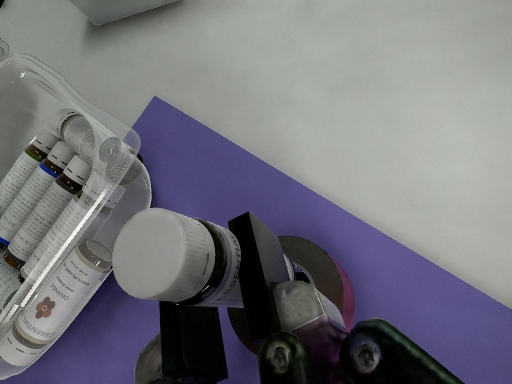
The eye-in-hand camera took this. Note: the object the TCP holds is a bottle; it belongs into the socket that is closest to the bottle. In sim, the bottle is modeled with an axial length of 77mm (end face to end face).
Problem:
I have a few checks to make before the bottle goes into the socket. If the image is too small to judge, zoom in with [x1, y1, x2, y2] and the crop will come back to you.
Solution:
[140, 170, 350, 380]
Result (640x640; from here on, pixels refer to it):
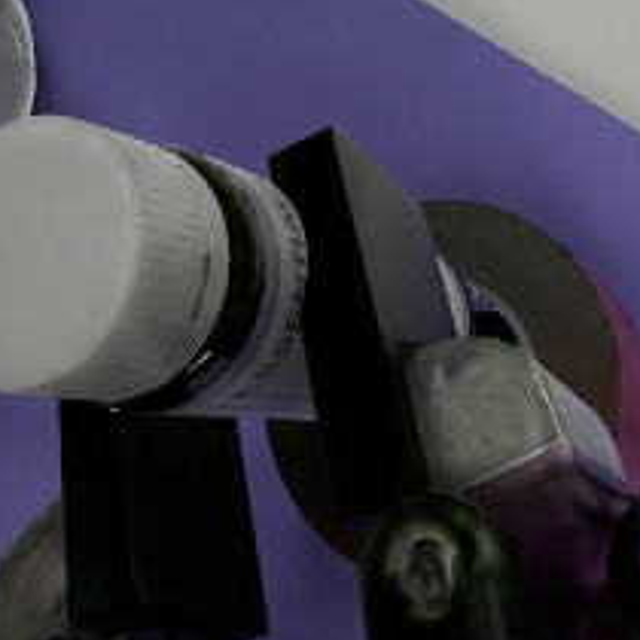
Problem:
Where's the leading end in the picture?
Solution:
[394, 329]
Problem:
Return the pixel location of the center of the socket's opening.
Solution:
[433, 386]
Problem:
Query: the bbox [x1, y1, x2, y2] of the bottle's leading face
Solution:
[315, 241, 477, 420]
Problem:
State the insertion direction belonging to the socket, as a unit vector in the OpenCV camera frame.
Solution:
[0.40, 0.32, 0.86]
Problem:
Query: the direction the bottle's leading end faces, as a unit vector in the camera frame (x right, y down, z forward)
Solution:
[0.40, 0.27, 0.88]
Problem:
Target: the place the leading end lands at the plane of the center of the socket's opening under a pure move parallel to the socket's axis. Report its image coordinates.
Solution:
[416, 337]
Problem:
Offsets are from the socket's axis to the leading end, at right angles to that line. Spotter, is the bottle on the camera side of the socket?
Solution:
No
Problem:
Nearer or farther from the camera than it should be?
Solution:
farther
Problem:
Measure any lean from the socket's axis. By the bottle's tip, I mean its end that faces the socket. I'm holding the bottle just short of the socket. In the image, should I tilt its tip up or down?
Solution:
Down
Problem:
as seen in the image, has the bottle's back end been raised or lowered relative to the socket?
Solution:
it's been lowered.
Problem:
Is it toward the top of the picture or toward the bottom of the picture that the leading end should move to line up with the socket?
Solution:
Down
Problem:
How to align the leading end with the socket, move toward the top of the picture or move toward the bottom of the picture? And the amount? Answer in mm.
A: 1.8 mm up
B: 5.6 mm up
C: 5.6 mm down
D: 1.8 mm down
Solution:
C
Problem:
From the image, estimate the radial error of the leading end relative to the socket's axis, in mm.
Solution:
7.1
